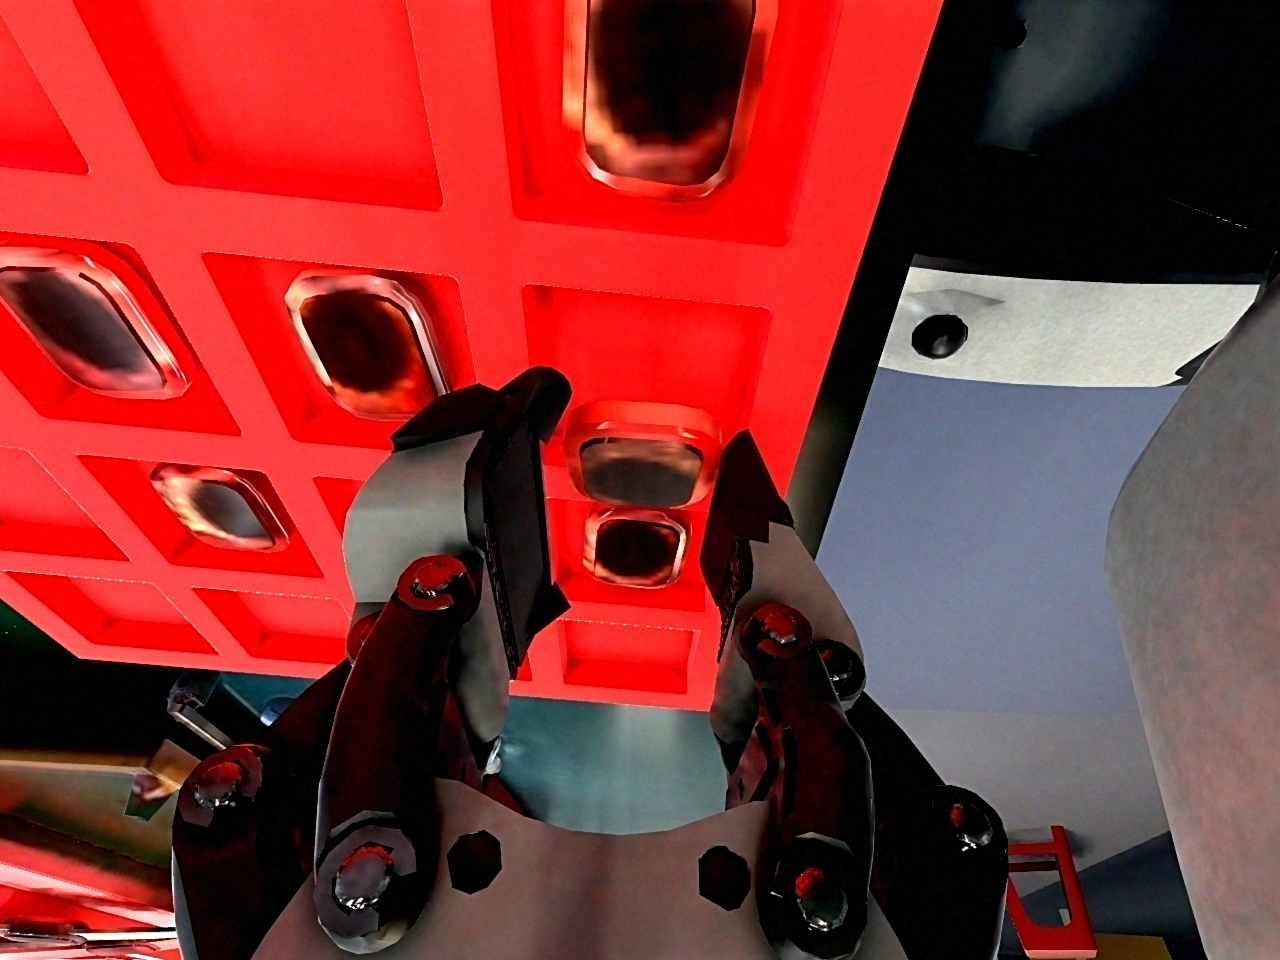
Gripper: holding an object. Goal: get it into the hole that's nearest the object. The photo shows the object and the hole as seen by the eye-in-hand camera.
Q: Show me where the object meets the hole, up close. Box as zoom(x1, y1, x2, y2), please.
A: zoom(340, 190, 840, 690)
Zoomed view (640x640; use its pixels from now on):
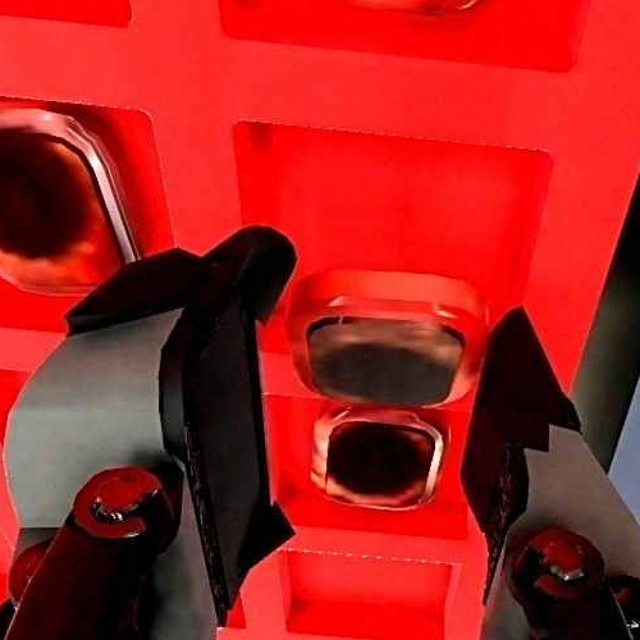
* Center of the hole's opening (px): (386, 264)
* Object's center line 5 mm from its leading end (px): (385, 345)
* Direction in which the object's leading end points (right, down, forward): [0.06, -0.91, 0.41]
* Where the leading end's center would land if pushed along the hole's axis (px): (390, 278)
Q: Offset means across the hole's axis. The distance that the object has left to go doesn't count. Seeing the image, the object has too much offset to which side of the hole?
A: The right
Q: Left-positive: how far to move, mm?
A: 1 mm
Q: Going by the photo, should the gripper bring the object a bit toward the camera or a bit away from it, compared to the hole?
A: A bit toward the camera, 3 mm.
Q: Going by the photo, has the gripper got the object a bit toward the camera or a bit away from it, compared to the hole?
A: A bit away from the camera, 3 mm.
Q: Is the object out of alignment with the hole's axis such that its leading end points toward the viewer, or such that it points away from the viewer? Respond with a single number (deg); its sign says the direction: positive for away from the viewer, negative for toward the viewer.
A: -19
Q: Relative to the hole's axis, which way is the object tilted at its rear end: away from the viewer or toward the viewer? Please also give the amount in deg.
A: Away, 19°
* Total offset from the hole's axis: 3 mm
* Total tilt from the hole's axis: 19°
